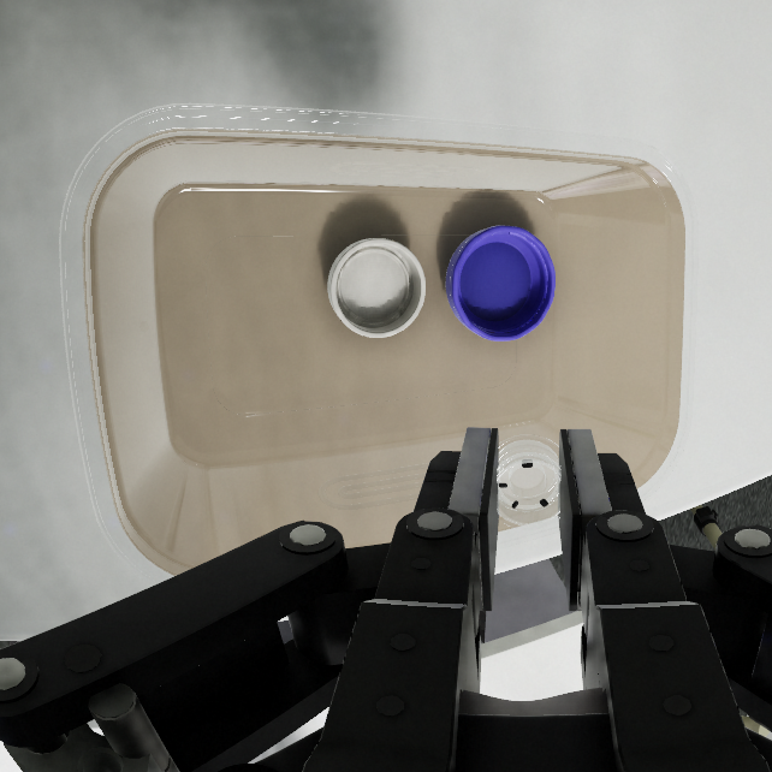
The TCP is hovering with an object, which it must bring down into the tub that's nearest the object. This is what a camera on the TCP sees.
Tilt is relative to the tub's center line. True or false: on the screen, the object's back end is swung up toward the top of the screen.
False
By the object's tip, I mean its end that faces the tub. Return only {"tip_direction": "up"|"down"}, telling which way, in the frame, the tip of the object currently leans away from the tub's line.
{"tip_direction": "up"}
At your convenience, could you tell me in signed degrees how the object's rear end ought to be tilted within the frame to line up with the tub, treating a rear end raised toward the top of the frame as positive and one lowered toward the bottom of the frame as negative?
+2.4°
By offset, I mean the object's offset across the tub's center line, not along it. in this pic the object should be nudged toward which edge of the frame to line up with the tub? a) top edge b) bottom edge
a
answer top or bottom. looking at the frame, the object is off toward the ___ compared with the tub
bottom
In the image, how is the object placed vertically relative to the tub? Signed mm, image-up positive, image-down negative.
-23.3 mm
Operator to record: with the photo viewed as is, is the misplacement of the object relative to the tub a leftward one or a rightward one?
Rightward
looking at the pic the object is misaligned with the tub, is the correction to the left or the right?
to the left
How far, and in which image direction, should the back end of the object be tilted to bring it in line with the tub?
26.5° to the right
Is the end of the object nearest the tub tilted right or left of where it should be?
right
